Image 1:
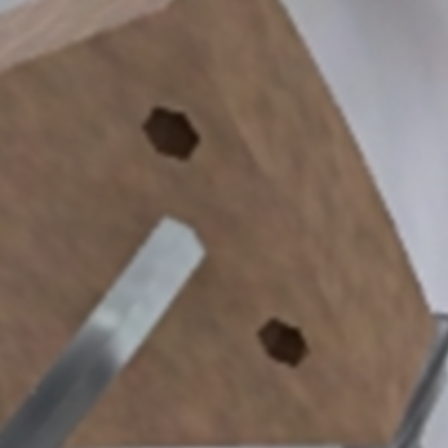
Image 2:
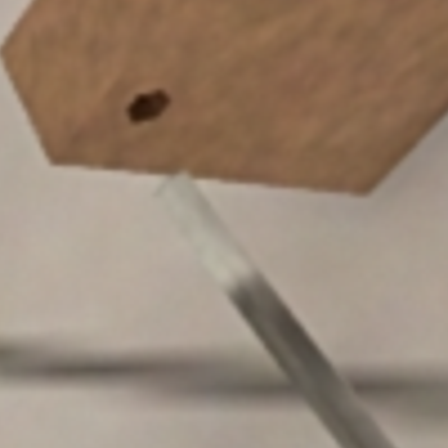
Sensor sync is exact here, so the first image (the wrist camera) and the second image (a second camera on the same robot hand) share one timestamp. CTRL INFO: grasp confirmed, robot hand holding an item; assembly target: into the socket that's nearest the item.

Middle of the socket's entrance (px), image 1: (171, 133)
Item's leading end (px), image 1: (180, 240)
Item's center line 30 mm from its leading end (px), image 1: (41, 430)
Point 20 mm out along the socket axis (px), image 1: (109, 228)
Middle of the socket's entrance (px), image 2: (147, 106)
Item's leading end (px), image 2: (172, 185)
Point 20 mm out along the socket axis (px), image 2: (202, 204)
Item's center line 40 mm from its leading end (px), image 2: (333, 412)
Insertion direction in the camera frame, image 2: [-0.53, -0.79, 0.32]
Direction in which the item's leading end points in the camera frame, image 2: [-0.60, -0.77, 0.22]
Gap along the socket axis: 19.9 mm
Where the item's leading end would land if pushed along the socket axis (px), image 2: (117, 85)
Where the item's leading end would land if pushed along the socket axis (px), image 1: (237, 142)
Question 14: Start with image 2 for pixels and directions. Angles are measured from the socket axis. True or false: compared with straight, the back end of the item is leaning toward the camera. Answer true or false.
false
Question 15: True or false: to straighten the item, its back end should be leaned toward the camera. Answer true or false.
true
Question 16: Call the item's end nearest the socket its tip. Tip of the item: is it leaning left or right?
Left.
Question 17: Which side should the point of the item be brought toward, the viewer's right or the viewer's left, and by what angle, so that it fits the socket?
The viewer's right, 5°
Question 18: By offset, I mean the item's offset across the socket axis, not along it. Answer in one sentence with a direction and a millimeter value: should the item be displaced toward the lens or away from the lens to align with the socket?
It should be displaced 8.6 mm away from the lens.
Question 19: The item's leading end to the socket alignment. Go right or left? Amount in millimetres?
Right, 2.4 mm
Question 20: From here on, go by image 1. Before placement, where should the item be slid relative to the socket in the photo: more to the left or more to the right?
It should be slid more to the left.
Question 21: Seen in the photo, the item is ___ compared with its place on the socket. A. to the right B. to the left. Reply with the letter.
A
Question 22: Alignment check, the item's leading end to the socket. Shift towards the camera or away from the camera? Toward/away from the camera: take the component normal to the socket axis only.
Away
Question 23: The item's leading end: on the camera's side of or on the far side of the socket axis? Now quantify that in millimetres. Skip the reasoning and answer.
Camera's side, 5.4 mm
